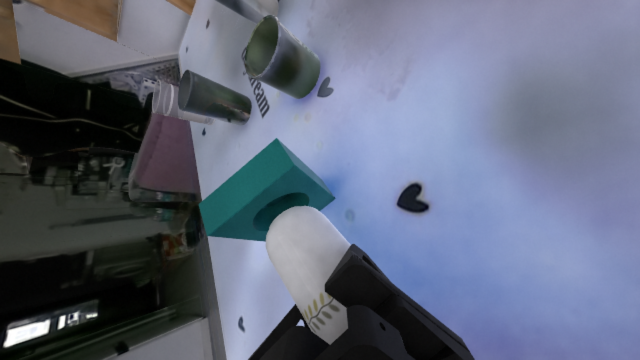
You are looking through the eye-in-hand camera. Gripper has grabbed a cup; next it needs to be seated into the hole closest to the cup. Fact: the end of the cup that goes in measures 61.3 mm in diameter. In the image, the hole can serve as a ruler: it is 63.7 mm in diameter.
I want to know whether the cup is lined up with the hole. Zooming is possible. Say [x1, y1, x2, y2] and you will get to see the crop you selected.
[210, 150, 370, 310]
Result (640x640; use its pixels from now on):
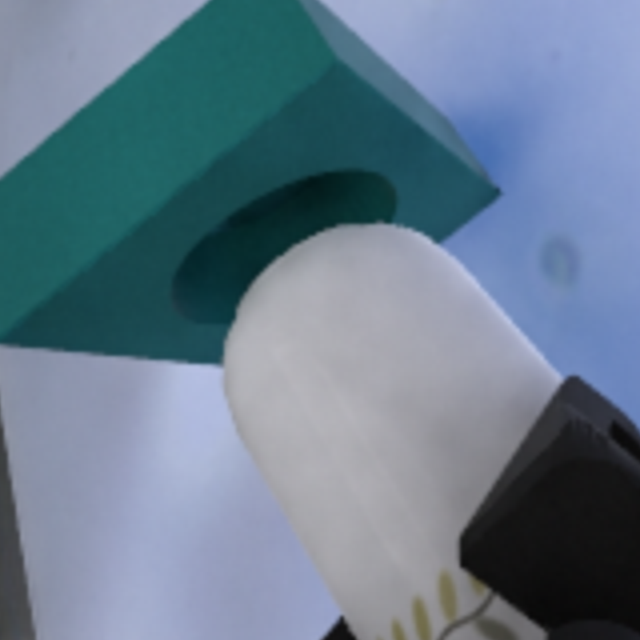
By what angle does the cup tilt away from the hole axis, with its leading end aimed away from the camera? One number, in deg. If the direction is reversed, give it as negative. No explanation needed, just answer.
1
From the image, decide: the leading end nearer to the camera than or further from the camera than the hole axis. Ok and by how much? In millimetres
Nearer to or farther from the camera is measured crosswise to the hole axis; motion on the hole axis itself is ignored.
Hard to tell from this view: somewhere between 19 mm nearer and 8 mm nearer. I'd look again from closer, or from another side.
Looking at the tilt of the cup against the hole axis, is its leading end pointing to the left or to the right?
left
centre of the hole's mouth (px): [291, 251]
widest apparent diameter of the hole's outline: 252 px
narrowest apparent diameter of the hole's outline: 112 px
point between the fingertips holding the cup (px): [488, 507]
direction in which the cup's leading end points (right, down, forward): [-0.61, -0.64, 0.47]
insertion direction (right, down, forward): [-0.51, -0.71, 0.49]
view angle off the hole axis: 63 degrees
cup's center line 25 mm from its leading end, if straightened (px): [355, 372]
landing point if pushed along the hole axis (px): [281, 232]
